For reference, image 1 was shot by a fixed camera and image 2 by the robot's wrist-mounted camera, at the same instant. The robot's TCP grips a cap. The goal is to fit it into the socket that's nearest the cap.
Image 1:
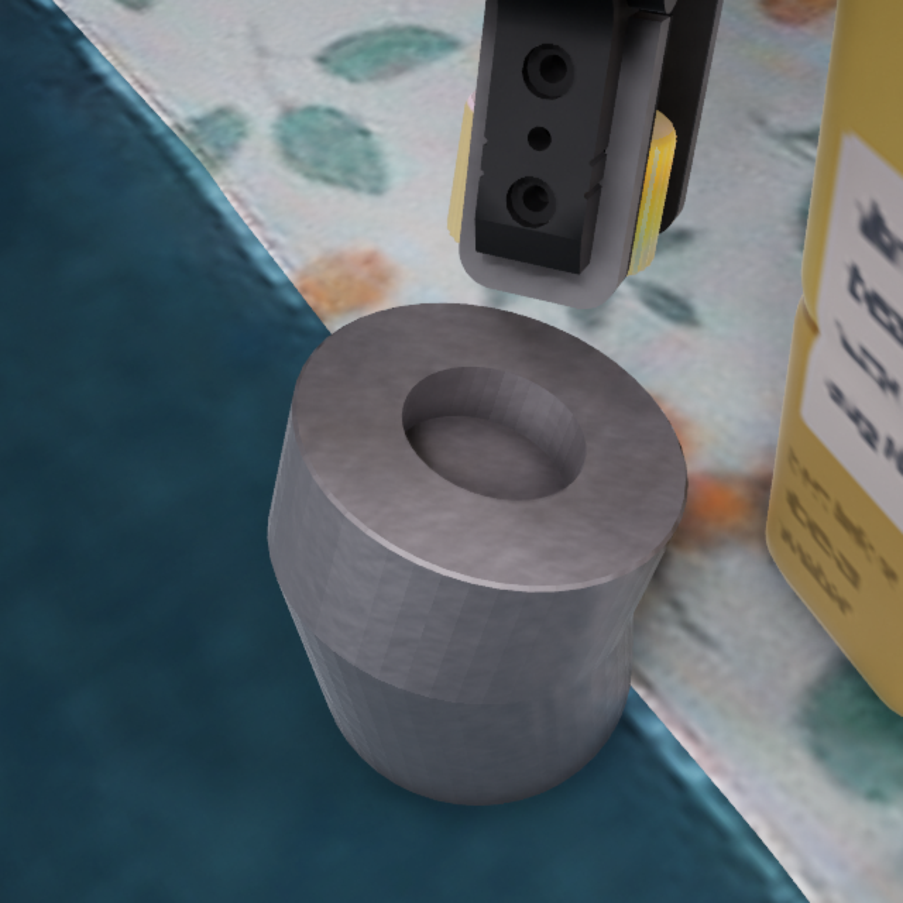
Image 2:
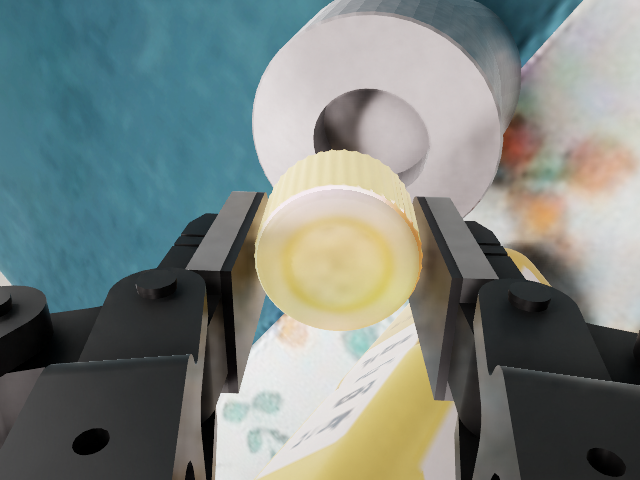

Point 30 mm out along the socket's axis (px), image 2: [345, 205]
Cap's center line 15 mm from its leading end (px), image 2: [337, 254]
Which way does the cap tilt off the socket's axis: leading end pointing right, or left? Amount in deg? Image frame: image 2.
Left, 7.7 degrees
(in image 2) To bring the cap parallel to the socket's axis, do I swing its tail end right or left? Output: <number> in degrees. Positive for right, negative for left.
-7.7
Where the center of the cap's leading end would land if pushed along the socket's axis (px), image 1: [486, 425]
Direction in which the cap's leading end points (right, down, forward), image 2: [0.06, -0.45, 0.89]
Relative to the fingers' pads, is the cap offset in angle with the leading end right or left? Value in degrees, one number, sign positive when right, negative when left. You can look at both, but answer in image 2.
1.4
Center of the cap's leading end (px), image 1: [549, 240]
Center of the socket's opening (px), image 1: [495, 430]
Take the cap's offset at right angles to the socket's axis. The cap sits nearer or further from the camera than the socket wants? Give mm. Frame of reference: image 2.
Nearer, 2 mm.
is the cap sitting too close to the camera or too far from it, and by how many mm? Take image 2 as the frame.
too close to the camera, 2 mm
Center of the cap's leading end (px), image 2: [339, 220]
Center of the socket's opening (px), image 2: [369, 145]
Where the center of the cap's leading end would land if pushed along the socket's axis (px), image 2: [371, 140]
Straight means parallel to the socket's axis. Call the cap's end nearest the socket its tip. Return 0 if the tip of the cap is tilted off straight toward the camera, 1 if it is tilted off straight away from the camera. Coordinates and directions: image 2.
1
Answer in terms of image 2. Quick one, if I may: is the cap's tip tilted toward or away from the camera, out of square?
Away
